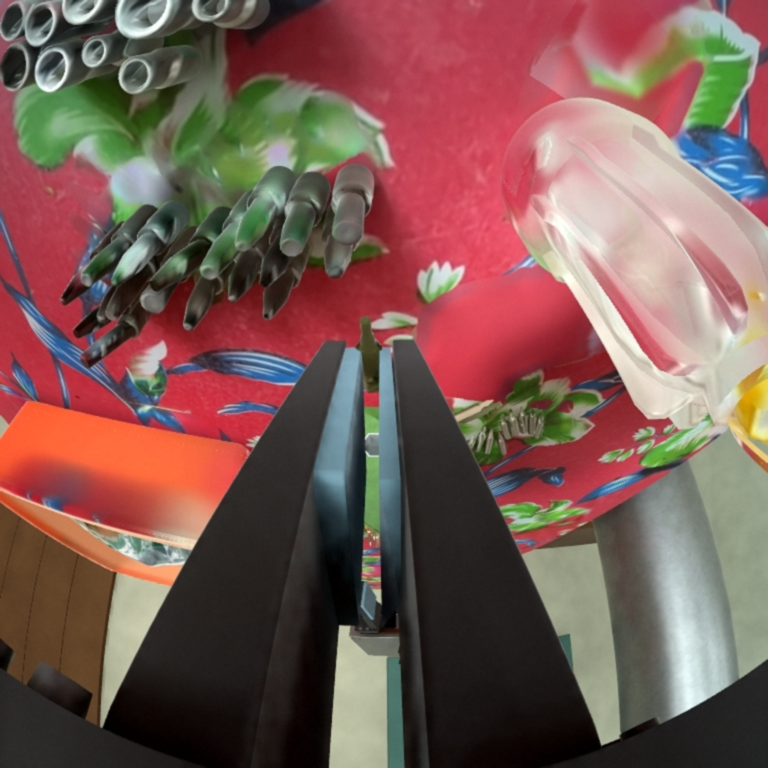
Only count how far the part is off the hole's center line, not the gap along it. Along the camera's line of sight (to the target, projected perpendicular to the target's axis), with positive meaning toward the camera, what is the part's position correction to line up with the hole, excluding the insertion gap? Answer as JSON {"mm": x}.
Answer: {"mm": -3}
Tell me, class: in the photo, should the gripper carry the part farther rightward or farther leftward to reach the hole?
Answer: It should carry it farther leftward.
